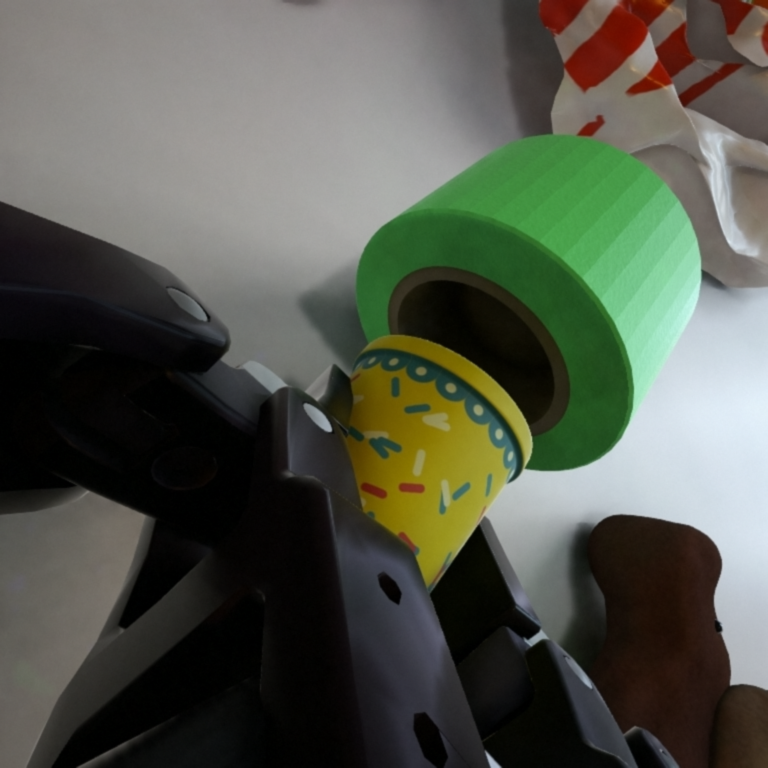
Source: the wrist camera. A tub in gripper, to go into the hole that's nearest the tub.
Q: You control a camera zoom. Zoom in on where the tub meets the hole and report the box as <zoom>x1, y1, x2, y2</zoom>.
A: <zoom>270, 180, 710, 620</zoom>
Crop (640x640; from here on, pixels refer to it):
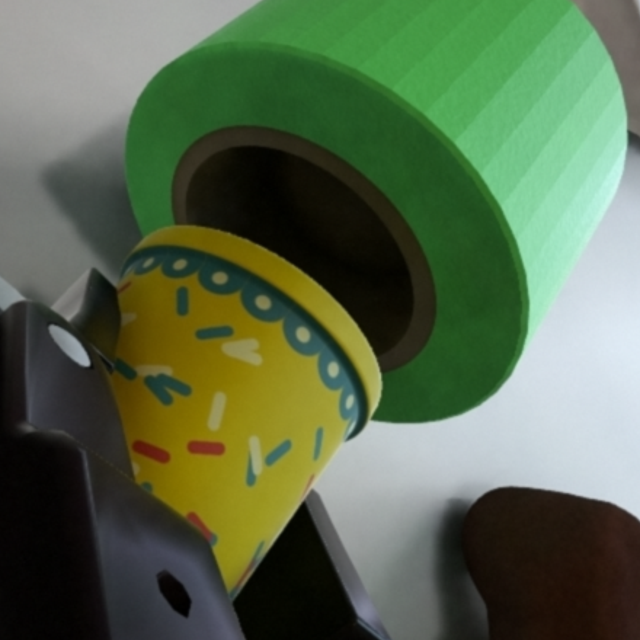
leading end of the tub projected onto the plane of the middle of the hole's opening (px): (306, 268)
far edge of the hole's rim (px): (241, 313)
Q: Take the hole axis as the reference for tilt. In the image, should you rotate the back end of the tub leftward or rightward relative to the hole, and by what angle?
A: Leftward, 6°
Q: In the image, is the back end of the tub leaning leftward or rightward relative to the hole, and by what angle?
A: Rightward, 6°
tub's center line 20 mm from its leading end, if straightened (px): (172, 414)
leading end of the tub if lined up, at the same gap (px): (228, 323)
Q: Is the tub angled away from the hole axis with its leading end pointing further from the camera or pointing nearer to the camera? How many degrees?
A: nearer, 1 deg
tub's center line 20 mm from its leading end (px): (181, 423)
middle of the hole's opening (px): (287, 261)
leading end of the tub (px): (247, 332)
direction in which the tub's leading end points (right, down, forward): [0.57, -0.68, 0.46]
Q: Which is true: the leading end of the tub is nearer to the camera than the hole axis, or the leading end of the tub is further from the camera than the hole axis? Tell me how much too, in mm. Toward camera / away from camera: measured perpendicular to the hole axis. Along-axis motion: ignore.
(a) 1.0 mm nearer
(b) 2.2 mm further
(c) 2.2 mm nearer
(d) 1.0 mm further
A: c
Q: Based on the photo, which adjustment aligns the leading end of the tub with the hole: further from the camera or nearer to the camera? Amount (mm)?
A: further, 2.2 mm
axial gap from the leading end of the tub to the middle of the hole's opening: 18.4 mm
